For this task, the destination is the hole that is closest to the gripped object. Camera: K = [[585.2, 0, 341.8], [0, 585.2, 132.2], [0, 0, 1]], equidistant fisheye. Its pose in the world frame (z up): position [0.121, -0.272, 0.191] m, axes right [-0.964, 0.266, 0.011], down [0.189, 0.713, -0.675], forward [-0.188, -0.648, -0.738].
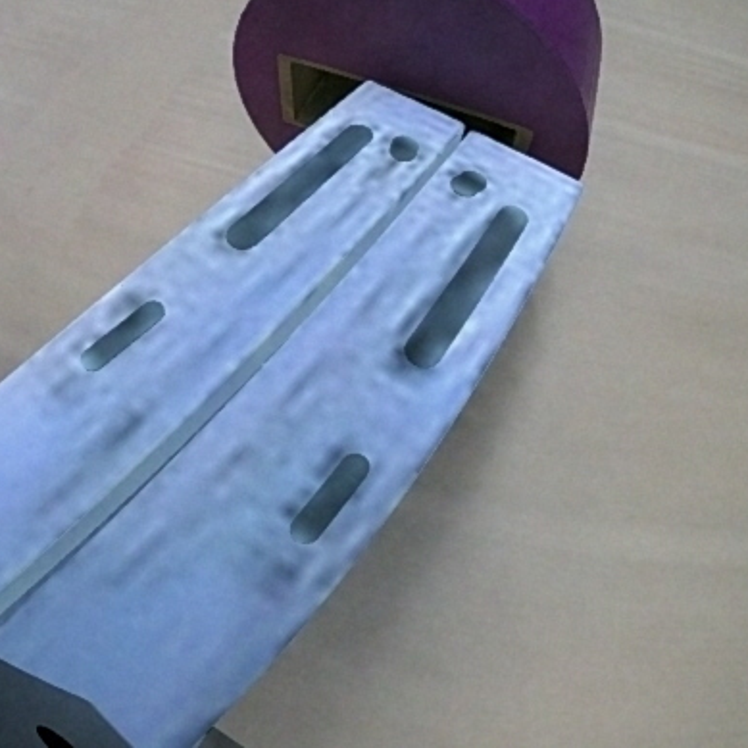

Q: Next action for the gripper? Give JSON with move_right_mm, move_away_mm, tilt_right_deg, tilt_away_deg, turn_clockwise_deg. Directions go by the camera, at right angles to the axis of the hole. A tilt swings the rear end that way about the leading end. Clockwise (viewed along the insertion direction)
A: {"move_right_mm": -20.2, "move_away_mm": 12.1, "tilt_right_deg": 13, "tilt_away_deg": 6, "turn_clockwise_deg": -1}
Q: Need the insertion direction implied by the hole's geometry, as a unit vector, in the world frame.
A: [-0.63, -0.78, 0.00]
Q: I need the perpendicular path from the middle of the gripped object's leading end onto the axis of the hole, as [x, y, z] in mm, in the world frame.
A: [17.0, -13.7, -8.7]
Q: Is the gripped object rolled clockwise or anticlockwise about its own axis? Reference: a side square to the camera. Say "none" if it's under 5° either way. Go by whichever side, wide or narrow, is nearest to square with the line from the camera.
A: anticlockwise
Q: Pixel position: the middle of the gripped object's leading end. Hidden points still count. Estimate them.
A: (465, 156)
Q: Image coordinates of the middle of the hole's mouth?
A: (396, 125)
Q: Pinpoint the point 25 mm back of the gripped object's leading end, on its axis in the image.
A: (417, 215)
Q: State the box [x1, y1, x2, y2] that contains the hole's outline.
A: [290, 60, 518, 188]
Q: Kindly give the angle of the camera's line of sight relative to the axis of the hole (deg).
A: 48°
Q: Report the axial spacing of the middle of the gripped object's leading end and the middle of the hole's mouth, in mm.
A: 11.0 mm
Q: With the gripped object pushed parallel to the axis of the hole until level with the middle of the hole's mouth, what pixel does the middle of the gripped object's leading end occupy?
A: (476, 127)
